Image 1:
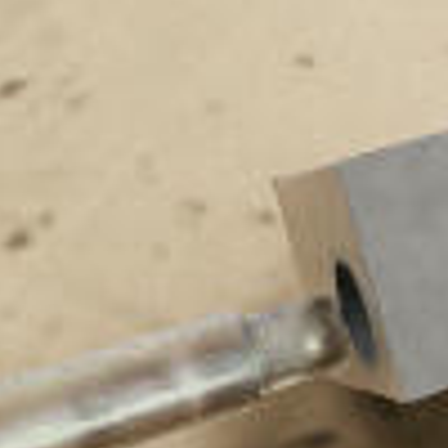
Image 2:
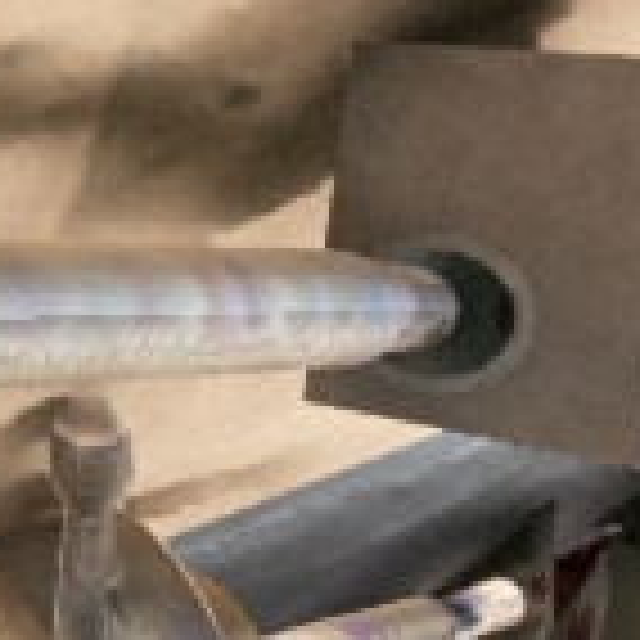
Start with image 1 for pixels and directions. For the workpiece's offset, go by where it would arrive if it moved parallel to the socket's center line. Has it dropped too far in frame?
Yes
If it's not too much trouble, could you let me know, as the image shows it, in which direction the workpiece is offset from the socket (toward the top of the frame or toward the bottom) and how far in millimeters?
Toward the bottom of the frame, 1.8 mm
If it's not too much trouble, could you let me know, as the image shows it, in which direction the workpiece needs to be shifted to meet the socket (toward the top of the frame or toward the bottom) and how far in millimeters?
Toward the top of the frame, 1.8 mm
